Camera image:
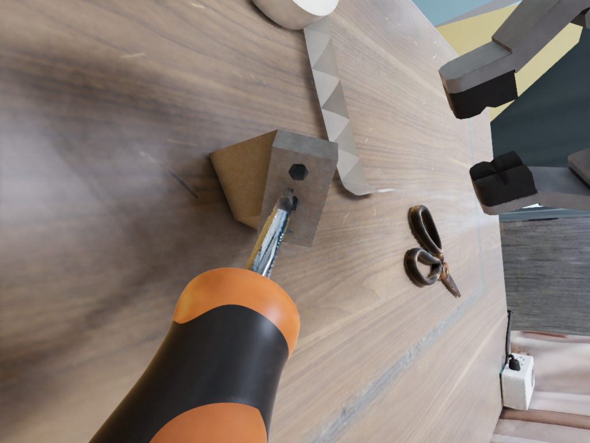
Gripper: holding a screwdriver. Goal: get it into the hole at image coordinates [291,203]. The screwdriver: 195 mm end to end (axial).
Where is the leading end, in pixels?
x=290, y=189

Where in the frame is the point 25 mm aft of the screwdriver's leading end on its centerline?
x=279, y=218

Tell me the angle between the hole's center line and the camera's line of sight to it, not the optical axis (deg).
34.1

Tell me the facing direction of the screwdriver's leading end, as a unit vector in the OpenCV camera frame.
[0.17, -0.53, 0.83]

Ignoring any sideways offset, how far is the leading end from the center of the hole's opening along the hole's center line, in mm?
4.3 mm

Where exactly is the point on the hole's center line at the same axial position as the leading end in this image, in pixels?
x=290, y=208

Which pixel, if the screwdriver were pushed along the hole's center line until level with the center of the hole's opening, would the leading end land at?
x=291, y=184

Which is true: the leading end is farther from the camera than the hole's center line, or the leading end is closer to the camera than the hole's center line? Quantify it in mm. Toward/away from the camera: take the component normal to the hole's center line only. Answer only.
10.1 mm closer

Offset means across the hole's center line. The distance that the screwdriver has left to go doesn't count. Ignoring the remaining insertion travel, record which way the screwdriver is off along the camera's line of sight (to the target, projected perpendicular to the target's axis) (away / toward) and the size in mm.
Toward, 10.1 mm

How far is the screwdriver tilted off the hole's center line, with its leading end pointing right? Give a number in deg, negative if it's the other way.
4.7

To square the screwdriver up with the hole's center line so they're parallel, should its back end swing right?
Yes

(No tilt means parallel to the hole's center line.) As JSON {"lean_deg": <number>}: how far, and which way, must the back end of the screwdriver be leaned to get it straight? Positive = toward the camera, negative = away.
{"lean_deg": -3.4}

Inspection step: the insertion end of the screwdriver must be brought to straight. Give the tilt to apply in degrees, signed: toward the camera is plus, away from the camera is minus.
3.4°

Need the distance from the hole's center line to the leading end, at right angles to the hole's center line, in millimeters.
10.2
